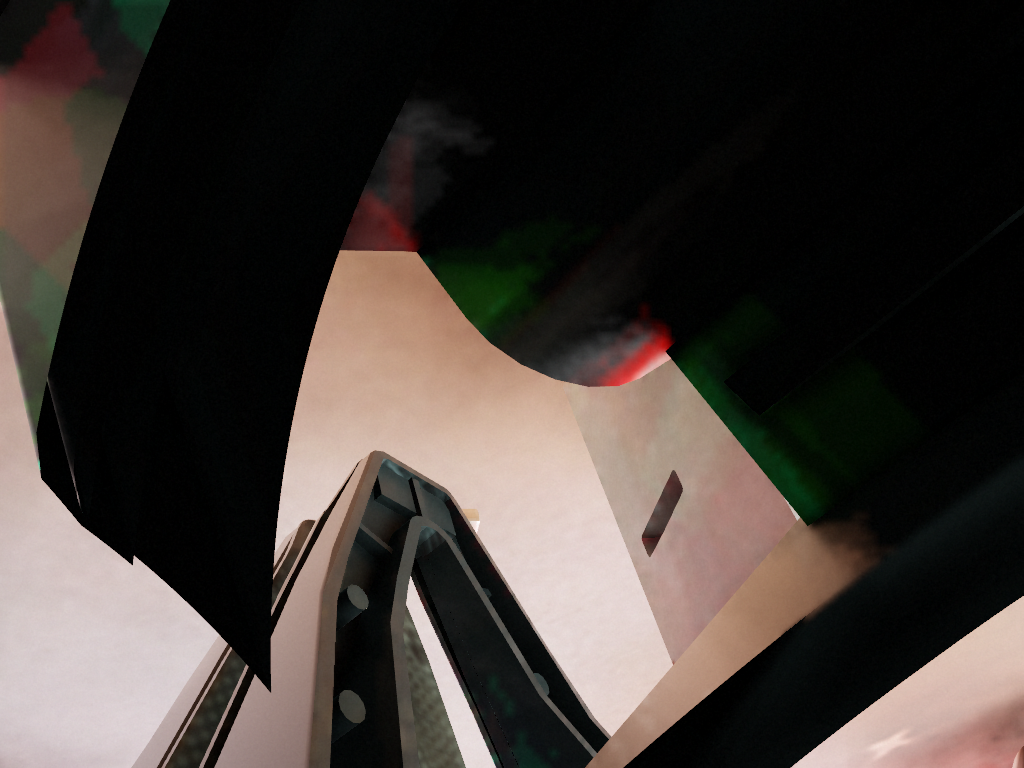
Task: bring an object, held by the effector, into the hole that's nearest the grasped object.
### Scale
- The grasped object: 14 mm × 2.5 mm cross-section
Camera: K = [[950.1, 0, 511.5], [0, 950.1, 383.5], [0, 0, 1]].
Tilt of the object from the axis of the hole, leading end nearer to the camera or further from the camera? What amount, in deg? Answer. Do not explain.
Nearer, 1.8 degrees

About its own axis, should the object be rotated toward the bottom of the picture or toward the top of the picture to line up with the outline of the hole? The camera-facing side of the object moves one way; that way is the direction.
Down

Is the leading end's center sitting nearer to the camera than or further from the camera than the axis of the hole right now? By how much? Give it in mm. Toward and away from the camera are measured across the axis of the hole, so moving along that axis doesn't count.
Nearer, 1 mm

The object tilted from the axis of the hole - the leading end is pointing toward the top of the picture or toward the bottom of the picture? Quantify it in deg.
Down, 2.9 degrees

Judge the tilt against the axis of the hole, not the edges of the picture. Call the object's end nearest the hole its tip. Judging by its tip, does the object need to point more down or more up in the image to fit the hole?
up

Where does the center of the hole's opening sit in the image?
[661, 515]

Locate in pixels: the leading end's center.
[477, 521]

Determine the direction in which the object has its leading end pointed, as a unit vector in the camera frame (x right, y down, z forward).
[0.96, 0.04, 0.27]

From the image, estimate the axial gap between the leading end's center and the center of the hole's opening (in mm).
28 mm

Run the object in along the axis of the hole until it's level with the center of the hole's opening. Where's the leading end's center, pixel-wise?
[663, 511]
